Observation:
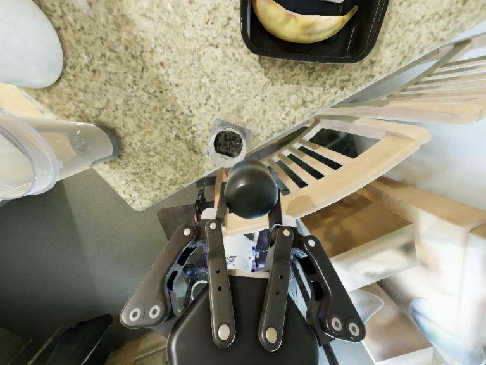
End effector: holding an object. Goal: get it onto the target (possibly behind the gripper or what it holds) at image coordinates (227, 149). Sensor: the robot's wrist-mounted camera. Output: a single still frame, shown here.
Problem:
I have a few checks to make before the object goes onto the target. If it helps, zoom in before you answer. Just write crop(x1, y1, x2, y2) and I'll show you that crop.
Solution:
crop(190, 110, 330, 250)
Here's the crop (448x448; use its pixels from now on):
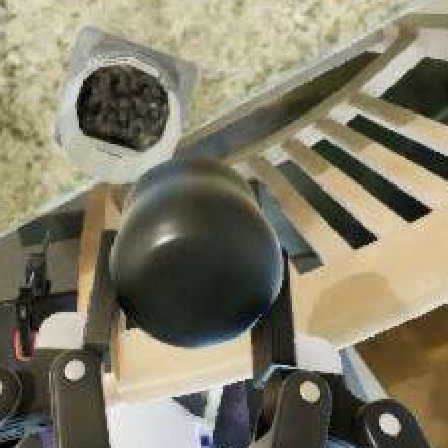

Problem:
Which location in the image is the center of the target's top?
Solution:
[119, 124]

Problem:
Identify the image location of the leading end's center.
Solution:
[190, 220]

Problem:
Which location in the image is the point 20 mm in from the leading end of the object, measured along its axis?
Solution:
[193, 253]

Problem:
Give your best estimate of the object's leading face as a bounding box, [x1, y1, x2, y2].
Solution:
[121, 156, 258, 276]

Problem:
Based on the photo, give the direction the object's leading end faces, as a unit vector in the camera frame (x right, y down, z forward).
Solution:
[-0.02, -0.51, 0.86]

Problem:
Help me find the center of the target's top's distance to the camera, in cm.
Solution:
15.8 cm

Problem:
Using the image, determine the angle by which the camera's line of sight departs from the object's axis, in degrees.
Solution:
30

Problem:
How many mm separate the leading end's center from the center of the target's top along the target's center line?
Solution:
Can't tell exactly from nearly end-on: about 5 to 21 mm. A look from the side would settle it.

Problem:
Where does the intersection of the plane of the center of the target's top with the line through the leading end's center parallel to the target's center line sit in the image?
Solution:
[188, 213]

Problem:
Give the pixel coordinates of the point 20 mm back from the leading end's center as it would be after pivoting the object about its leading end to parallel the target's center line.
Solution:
[197, 243]

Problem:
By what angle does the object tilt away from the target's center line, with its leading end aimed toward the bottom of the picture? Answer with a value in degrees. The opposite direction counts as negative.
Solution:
-9

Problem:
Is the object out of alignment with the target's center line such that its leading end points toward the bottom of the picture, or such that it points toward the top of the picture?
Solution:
up

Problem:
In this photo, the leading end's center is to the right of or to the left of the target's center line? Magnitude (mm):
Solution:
23 mm right

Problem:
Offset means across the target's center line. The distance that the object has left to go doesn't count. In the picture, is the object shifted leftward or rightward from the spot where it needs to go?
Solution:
It's shifted rightward.

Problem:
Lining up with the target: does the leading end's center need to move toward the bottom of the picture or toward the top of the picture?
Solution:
up

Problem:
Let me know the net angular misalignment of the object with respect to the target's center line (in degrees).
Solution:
10
